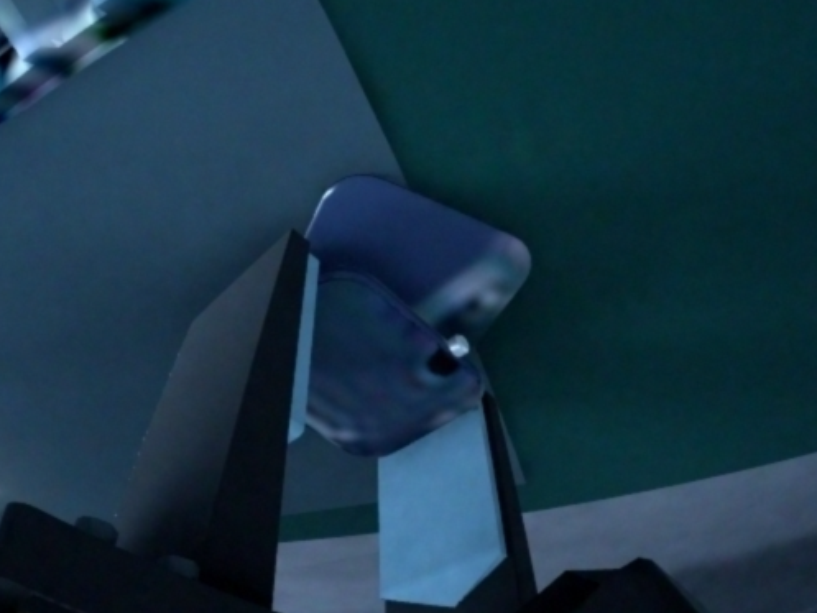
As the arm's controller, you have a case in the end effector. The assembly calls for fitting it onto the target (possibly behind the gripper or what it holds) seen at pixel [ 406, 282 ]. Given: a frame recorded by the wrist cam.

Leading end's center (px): [363, 360]
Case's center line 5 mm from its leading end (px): [363, 378]
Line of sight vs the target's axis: 37°
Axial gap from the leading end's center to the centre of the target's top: 15.1 mm
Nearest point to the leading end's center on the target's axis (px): [411, 330]
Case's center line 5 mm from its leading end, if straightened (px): [363, 378]
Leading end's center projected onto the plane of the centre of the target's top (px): [362, 311]
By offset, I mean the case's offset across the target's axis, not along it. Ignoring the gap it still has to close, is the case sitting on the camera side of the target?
No
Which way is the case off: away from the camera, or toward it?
away
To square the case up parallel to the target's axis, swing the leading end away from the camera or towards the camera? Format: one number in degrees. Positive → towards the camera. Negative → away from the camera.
0
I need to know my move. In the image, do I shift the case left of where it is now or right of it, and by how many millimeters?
Right of it, 9.6 mm
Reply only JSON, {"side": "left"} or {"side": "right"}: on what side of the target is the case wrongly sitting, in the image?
{"side": "left"}
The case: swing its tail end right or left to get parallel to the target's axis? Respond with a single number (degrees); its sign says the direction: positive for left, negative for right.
-1
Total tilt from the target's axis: 1°
